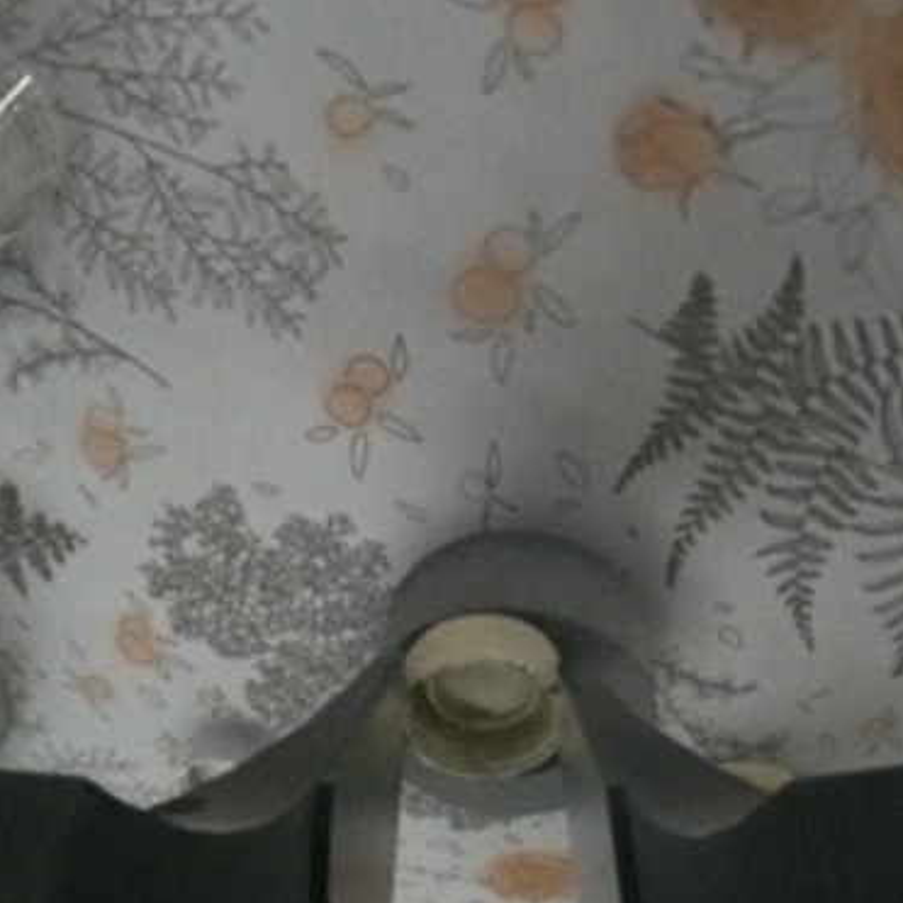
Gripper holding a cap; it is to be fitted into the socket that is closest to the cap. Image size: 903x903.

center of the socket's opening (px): x=509, y=726
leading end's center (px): x=483, y=675
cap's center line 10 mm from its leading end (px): x=482, y=711
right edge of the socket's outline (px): x=585, y=731
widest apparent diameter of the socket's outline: 153 px
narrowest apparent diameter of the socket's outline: 107 px
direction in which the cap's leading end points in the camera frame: [0.03, -0.51, 0.86]
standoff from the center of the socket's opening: 5 mm
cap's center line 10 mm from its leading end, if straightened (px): x=479, y=711
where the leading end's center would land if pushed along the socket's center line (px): x=485, y=657

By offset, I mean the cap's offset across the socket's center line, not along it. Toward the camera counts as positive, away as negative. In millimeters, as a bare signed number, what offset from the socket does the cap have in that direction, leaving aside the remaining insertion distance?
19

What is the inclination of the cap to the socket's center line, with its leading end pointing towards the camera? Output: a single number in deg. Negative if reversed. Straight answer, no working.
0

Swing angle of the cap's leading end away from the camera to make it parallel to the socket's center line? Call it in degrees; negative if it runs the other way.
0

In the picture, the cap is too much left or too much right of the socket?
Too much left

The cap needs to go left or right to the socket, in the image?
Right

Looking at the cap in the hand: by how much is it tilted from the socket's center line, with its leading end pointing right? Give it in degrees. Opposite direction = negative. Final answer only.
-3

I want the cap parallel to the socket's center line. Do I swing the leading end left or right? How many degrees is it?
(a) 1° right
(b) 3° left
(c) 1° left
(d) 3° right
d
